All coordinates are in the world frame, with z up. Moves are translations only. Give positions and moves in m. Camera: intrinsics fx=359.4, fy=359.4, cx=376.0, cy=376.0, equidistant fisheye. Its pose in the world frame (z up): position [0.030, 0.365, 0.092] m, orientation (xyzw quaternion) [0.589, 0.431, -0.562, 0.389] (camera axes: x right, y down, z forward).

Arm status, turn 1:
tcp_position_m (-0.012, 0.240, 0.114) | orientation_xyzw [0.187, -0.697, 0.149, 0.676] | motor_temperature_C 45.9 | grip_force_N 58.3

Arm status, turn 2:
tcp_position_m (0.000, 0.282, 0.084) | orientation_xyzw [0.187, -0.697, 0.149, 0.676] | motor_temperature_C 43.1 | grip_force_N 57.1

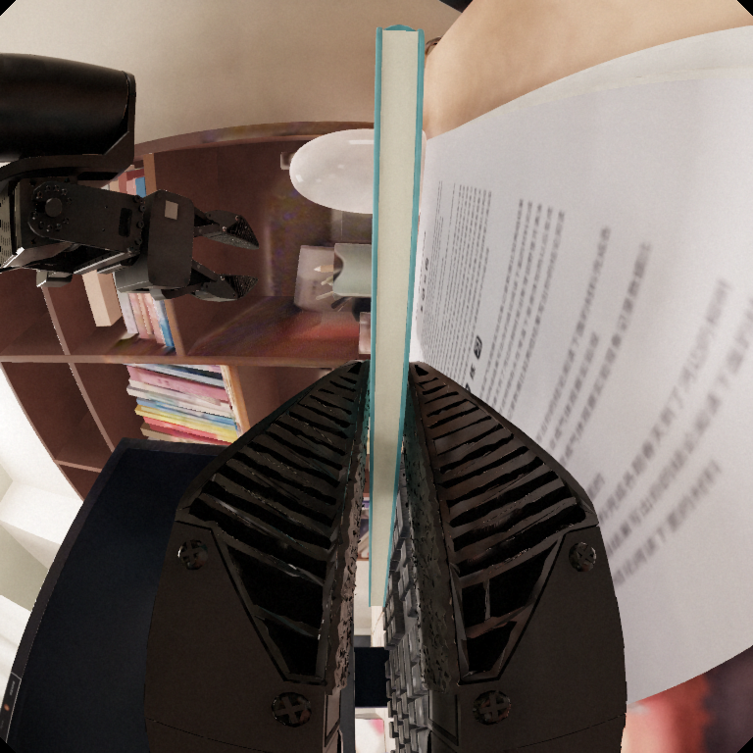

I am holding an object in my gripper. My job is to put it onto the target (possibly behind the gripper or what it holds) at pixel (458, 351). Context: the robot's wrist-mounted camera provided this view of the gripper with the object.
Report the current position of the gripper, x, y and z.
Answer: (0.000, 0.282, 0.084)
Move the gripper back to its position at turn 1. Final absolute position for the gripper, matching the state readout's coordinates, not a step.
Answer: (-0.012, 0.240, 0.114)
